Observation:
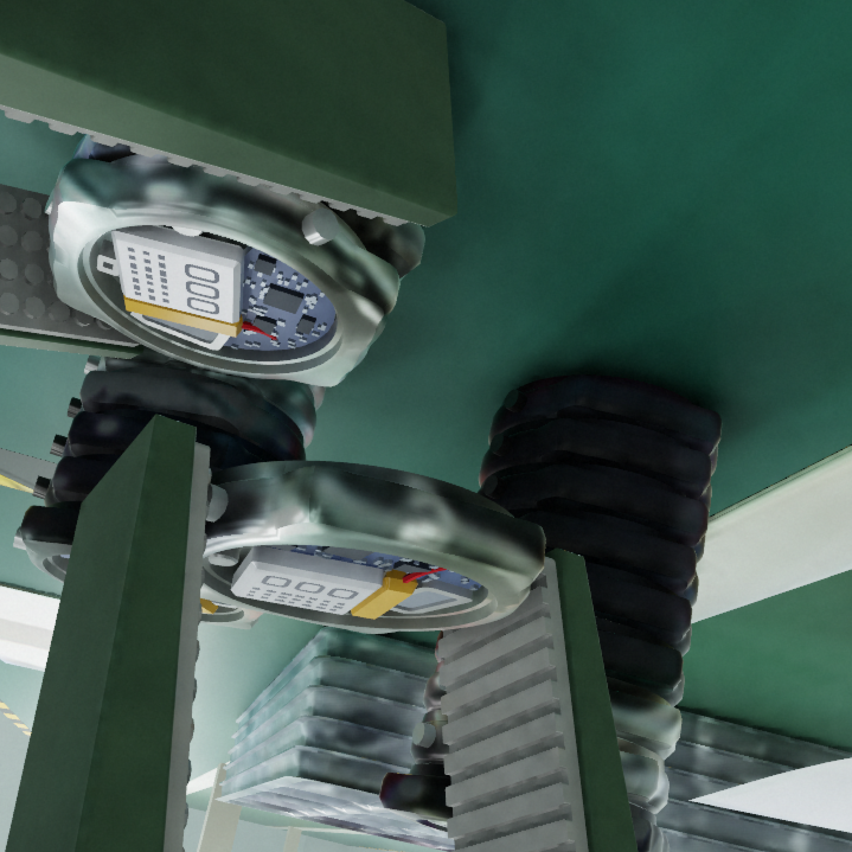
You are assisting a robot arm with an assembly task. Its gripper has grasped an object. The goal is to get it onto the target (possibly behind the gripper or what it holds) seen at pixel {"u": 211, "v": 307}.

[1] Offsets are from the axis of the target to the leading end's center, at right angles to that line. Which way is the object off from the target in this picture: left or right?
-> right

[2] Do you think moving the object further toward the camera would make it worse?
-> Yes

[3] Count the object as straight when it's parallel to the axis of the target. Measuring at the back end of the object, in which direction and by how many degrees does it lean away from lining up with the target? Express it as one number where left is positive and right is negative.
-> -5°

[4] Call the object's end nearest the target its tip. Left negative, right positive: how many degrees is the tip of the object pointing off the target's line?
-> -5°

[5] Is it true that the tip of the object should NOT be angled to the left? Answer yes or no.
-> yes
